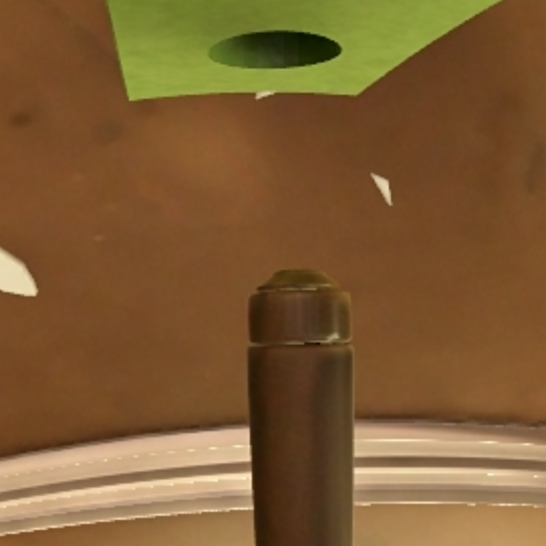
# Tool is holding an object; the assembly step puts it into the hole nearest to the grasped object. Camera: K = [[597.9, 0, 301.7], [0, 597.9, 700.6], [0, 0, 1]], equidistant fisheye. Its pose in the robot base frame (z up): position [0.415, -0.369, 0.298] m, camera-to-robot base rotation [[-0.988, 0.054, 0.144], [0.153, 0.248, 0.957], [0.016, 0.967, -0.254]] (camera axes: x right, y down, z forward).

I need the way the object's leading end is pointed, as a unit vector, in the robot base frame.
[-0.11, -0.76, -0.64]
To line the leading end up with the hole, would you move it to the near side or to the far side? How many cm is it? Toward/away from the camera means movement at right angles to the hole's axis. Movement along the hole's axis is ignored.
Near side, 0.4 cm
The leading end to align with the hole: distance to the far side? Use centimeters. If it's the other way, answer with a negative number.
-0.4
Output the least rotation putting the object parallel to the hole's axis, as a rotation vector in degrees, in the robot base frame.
[-6, 1, 0]
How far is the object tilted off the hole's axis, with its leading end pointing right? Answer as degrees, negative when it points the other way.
0
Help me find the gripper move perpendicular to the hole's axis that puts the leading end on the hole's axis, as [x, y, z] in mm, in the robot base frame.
[1.8, -2.4, 3.2]
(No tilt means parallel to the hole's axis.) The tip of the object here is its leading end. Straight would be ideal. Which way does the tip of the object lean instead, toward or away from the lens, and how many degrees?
Away from the lens, 6°
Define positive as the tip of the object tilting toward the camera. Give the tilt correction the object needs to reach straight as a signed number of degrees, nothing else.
6
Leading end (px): x=298, y=270
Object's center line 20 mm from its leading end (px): x=301, y=414
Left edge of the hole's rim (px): x=207, y=55
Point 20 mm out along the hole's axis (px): x=278, y=193
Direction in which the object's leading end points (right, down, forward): [-0.02, -0.81, -0.58]
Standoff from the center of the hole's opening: 3.0 cm
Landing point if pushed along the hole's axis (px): x=293, y=59
